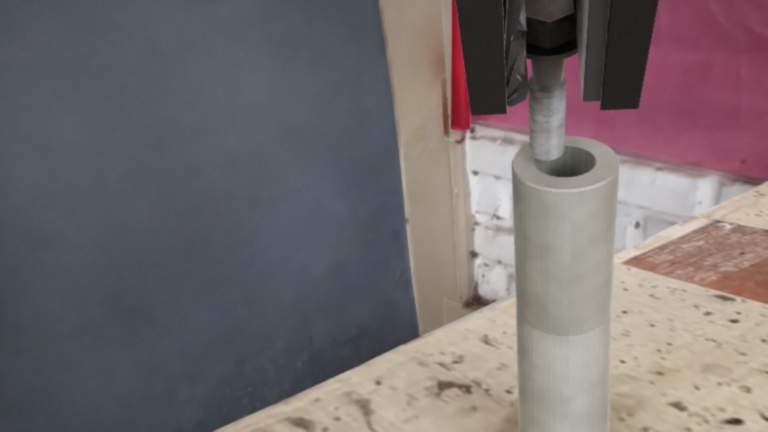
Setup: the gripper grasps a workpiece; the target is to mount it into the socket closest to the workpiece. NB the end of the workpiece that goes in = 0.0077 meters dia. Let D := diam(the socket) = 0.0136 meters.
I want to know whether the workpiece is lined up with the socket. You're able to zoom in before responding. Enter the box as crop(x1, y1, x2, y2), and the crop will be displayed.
crop(420, 0, 670, 250)
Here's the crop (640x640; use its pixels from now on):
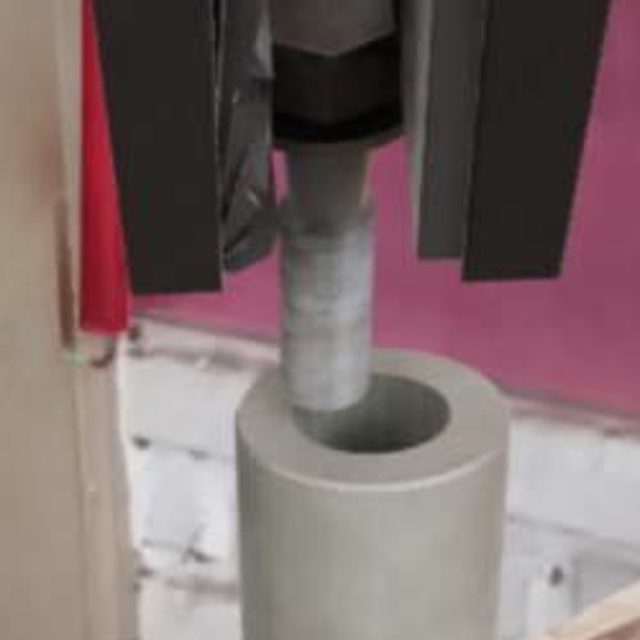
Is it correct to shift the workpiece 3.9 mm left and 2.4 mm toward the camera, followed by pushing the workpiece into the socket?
No. That move goes the wrong way. Tilt the workpiece's tail end 13° away from the camera, pivoting on its leading end. Move the workpiece 3.9 mm right and 2.4 mm toward the camera. Then slide it straight in.
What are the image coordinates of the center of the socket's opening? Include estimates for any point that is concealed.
[370, 412]
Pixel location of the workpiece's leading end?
[324, 380]
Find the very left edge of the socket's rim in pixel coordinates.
[291, 413]
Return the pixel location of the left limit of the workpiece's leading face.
[280, 380]
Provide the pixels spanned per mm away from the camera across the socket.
5.9
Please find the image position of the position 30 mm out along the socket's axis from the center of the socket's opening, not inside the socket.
[374, 86]
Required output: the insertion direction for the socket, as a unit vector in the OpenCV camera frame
[0.12, 0.82, 0.56]
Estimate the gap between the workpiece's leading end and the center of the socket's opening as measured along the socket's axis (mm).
1.9 mm
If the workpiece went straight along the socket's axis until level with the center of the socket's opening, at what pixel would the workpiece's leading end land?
[324, 399]
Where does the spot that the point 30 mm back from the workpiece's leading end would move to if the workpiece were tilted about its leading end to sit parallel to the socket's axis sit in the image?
[324, 54]
